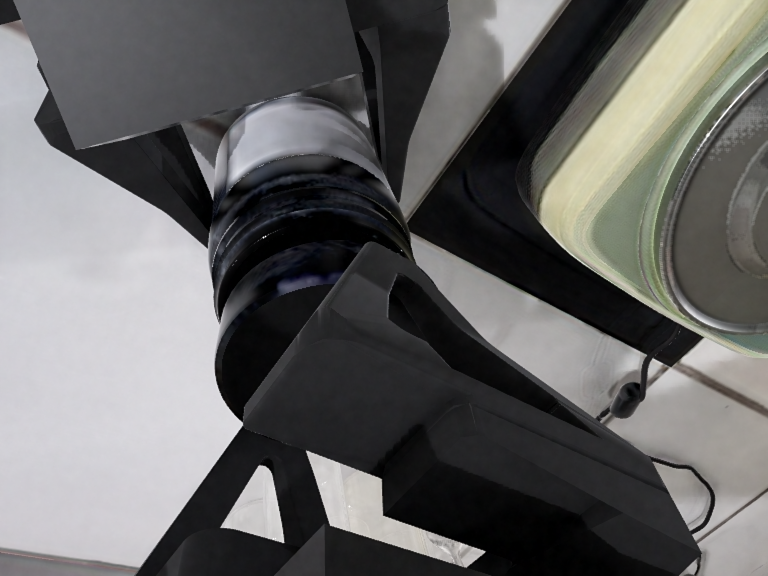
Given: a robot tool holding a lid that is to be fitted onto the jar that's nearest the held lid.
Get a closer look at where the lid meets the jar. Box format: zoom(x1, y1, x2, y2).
zoom(140, 80, 550, 490)
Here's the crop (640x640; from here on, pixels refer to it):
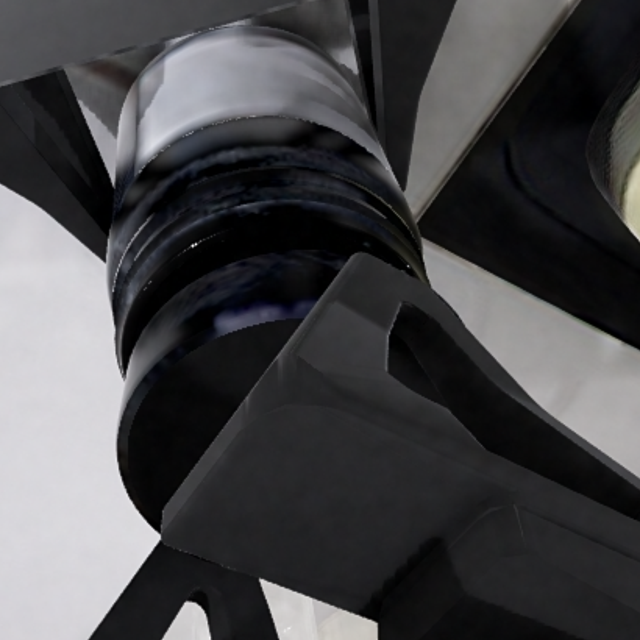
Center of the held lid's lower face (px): [306, 397]
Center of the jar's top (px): [283, 354]
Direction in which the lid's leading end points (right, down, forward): [-0.09, -0.58, 0.81]
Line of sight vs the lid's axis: 40 degrees
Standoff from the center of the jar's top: 3.5 mm
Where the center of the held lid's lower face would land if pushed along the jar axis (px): [303, 385]
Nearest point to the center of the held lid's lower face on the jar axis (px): [286, 366]

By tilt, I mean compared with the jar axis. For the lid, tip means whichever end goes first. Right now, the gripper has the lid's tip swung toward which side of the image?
Right

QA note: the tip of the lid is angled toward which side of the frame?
Right

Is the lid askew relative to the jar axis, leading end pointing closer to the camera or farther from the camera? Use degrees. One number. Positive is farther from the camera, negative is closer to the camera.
1

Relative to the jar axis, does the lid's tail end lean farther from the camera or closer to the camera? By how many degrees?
Closer, 1 degree

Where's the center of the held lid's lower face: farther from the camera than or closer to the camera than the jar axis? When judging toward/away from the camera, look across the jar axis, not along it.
Farther

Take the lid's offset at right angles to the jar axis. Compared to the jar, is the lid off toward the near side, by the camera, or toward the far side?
Toward the far side, 8.1 mm.
